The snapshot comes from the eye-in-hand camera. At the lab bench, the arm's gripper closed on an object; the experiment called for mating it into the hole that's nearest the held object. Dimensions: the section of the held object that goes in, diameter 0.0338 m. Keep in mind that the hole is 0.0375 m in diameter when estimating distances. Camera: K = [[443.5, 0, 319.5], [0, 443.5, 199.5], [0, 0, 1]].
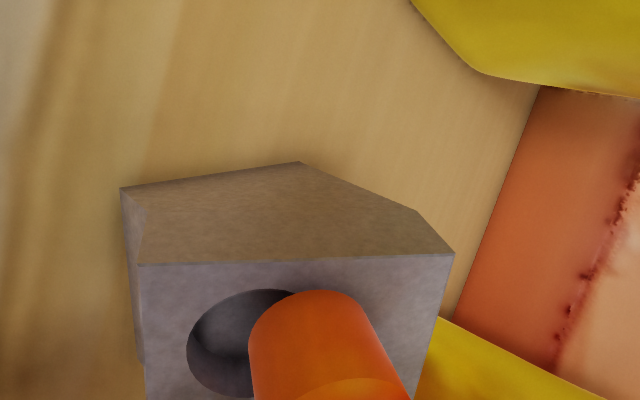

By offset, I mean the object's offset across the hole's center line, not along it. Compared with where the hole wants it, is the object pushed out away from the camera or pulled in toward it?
Pushed out

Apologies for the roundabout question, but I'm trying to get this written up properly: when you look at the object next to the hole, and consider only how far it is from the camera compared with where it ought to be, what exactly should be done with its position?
Move it closer to the camera

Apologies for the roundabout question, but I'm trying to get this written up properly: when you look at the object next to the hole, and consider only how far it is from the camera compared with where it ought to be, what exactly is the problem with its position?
It's too far from the camera

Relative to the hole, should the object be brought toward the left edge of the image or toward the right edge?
It should be brought toward the left edge.

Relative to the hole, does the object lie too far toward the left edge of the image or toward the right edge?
It lies too far toward the right edge.

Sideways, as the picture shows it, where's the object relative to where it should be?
Too far right
